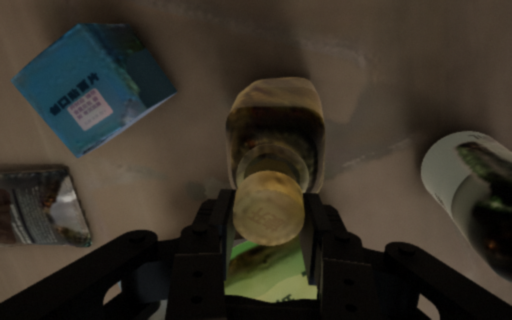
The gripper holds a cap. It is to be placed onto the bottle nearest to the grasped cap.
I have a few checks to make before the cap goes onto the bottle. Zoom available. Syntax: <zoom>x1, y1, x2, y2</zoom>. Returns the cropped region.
<zoom>220, 150, 320, 250</zoom>
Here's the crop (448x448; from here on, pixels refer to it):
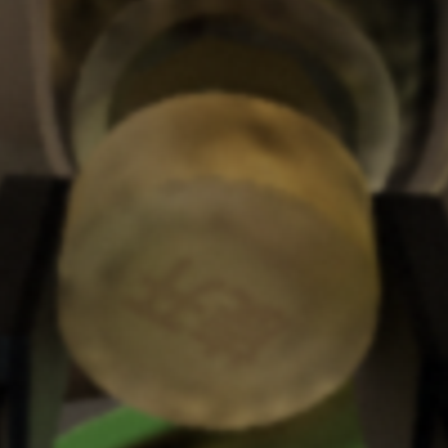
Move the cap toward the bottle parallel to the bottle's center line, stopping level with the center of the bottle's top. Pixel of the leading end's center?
(223, 189)
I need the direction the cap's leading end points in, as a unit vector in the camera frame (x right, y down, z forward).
[0.01, -0.47, 0.88]
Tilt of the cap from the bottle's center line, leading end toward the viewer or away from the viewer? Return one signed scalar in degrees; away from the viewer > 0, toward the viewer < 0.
-6
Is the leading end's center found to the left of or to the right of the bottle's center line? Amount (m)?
0.0003 m right
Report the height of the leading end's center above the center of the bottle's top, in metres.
0.0066
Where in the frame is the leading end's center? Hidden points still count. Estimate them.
(219, 218)
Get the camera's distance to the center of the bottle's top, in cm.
16.1 cm
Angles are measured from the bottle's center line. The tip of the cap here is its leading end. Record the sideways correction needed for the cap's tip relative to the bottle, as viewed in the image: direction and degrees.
Right, 6°
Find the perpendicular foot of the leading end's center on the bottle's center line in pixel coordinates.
(216, 215)
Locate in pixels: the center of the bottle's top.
(221, 185)
